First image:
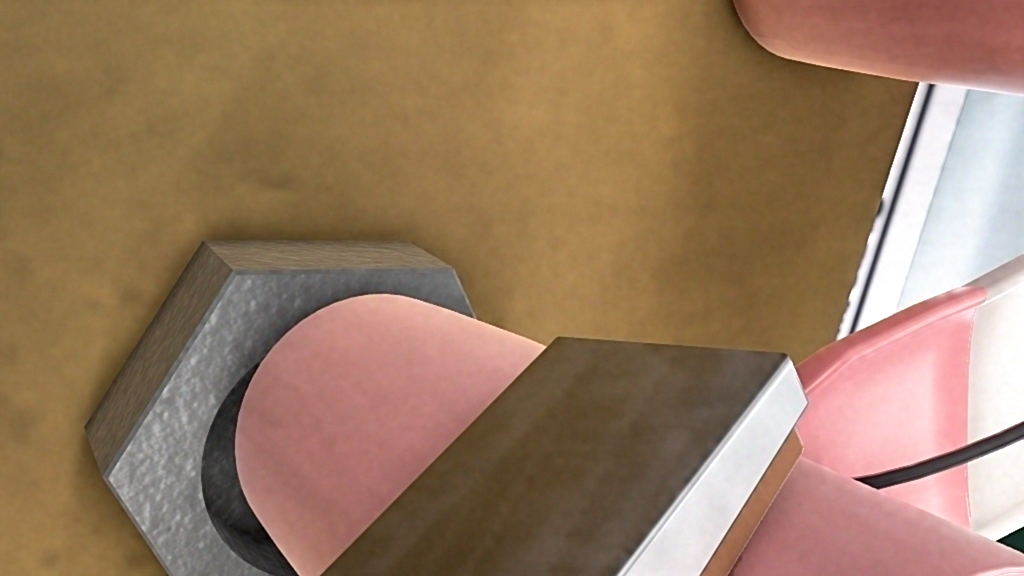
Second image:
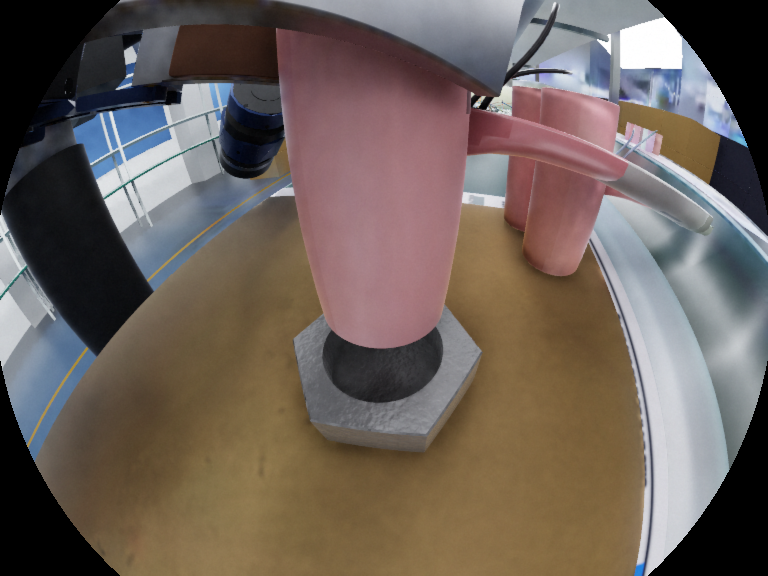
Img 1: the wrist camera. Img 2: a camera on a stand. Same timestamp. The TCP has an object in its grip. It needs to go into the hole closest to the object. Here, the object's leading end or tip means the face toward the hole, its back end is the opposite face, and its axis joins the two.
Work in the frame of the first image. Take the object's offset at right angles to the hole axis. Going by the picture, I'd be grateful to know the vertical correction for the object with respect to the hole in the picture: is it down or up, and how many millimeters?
Down, 8.4 mm
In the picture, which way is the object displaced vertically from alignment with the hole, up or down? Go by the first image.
Up
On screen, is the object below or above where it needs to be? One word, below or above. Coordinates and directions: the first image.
above
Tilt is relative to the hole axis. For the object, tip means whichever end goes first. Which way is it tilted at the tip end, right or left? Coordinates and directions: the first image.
left
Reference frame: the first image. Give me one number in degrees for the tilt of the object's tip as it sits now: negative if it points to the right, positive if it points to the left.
+4°
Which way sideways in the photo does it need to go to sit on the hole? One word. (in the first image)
left
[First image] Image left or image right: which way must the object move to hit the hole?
Image left
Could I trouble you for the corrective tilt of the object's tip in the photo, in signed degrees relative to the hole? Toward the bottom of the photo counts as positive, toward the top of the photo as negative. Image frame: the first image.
-3°
